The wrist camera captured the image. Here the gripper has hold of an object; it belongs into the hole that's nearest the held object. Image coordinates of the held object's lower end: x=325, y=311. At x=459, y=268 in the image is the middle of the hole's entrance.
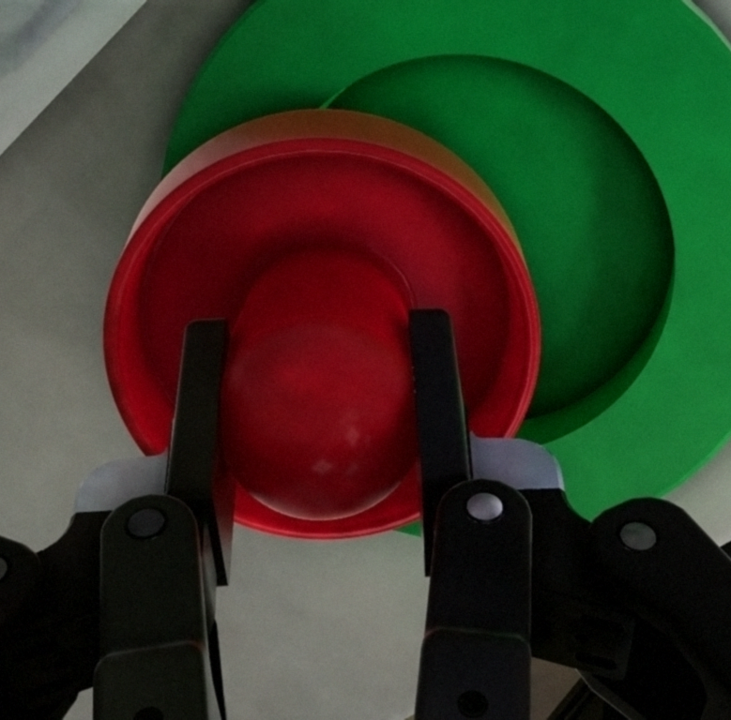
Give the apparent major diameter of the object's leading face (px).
407
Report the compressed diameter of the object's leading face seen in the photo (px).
377
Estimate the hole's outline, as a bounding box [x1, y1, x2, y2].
[260, 54, 674, 453]
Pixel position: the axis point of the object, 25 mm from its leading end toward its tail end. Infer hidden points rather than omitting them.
x=322, y=367
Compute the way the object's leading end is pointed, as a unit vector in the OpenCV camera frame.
[-0.03, -0.41, 0.91]
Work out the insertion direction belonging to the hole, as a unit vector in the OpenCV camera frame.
[0.22, -0.39, 0.90]
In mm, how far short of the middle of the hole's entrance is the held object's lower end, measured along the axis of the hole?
10 mm
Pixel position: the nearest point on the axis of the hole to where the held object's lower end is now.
x=450, y=285
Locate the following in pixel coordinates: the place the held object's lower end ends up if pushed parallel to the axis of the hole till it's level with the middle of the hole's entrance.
x=338, y=293
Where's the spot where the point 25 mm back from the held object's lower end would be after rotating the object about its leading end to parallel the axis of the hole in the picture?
x=284, y=363
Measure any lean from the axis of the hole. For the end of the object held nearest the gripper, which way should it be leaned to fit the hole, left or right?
left
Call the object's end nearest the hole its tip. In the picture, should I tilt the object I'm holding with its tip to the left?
No
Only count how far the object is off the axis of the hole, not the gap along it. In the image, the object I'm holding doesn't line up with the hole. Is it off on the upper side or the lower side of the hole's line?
lower
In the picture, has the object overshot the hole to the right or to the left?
It has overshot to the left.
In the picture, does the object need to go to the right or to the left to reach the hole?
It needs to go to the right.
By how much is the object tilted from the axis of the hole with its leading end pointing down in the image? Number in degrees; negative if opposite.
-1
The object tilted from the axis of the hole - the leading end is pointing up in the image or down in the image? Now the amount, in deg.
1° up
